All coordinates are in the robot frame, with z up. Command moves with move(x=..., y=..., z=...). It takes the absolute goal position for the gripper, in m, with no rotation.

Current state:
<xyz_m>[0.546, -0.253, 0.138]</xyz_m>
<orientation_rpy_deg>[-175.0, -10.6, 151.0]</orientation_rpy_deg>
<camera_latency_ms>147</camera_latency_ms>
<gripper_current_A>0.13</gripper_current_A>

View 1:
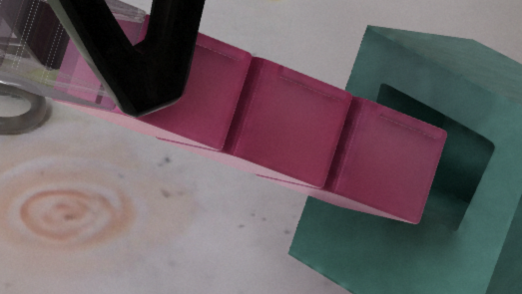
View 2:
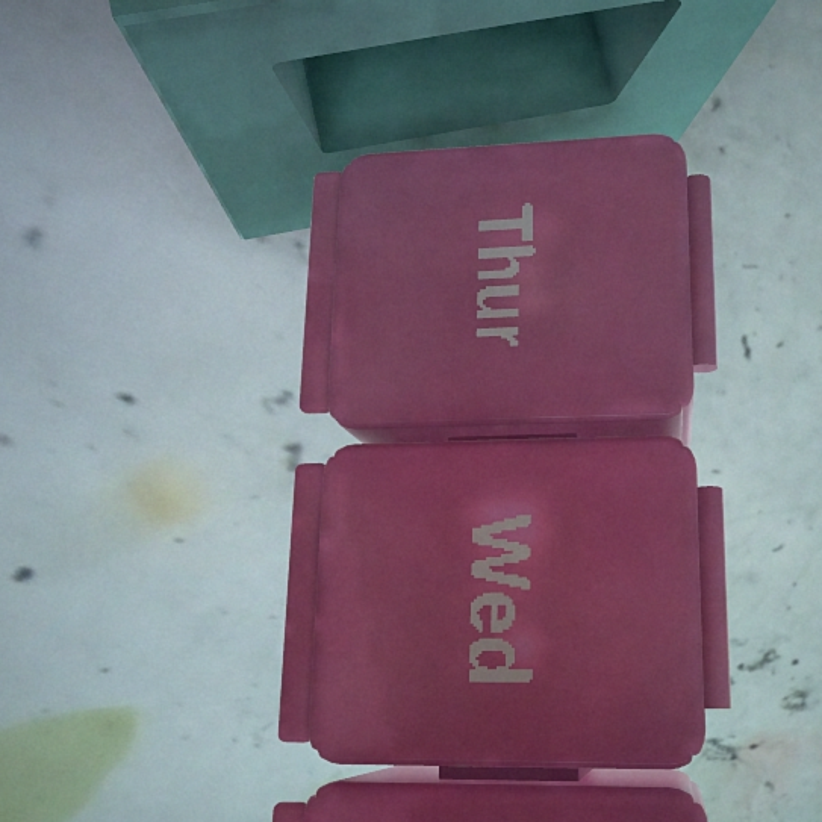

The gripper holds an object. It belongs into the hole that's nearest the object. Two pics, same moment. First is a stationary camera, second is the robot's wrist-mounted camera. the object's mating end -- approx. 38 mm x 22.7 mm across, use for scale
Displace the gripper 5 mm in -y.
move(x=0.546, y=-0.258, z=0.138)
